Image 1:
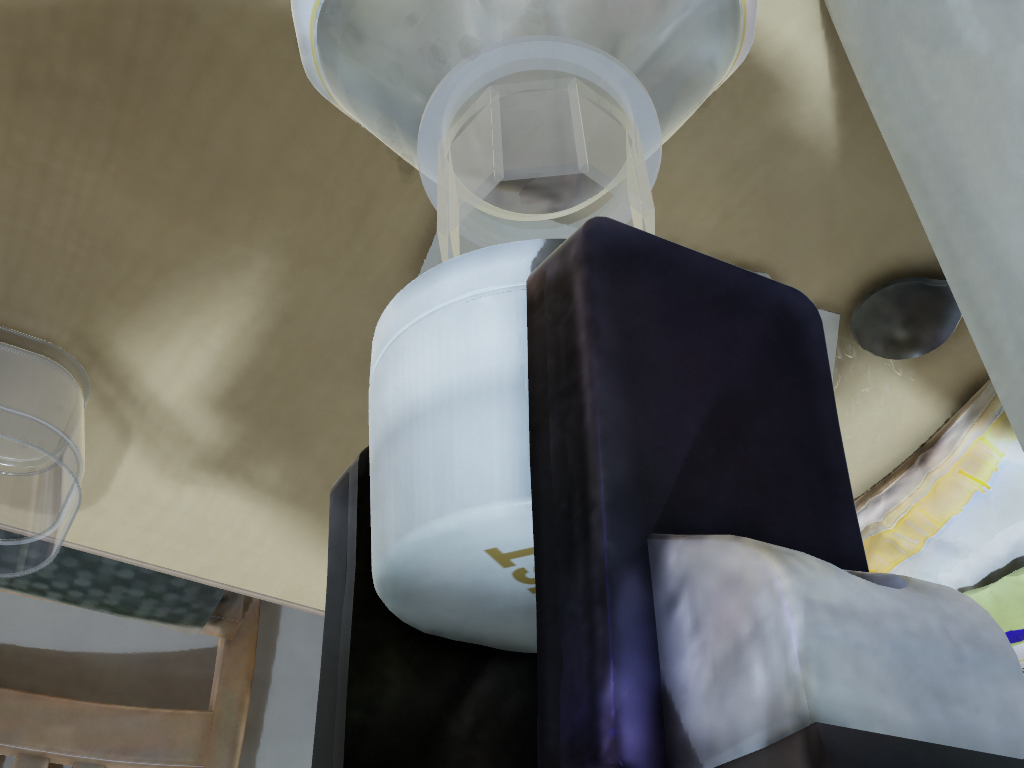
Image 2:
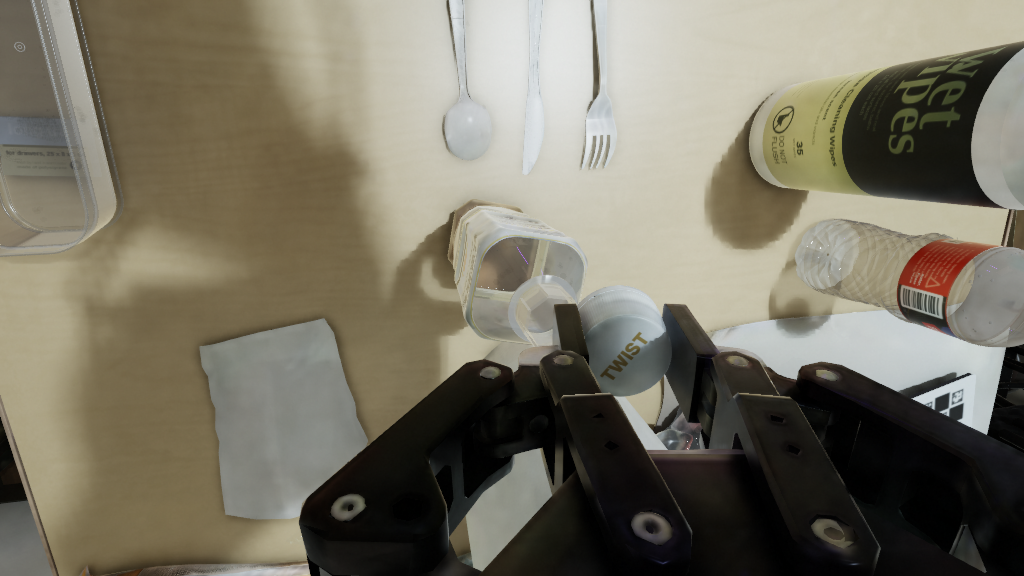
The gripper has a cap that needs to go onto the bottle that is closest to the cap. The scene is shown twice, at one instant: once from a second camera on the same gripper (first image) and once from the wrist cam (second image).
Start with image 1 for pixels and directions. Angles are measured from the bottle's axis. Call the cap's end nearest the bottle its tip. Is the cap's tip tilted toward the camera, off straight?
Yes.
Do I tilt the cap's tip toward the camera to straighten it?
No.
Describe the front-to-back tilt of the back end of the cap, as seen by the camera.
Leaning away from the camera
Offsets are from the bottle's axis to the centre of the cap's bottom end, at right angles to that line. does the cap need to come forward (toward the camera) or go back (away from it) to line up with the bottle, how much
back, 16 mm
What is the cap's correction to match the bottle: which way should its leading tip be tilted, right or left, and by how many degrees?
Left, 2 degrees
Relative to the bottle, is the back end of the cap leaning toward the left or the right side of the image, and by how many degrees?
Toward the left side, 2 degrees
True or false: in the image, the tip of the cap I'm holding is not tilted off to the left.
True
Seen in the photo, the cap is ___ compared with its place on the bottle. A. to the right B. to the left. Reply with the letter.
B
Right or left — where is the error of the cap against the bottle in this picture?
Left
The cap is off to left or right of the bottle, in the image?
Left
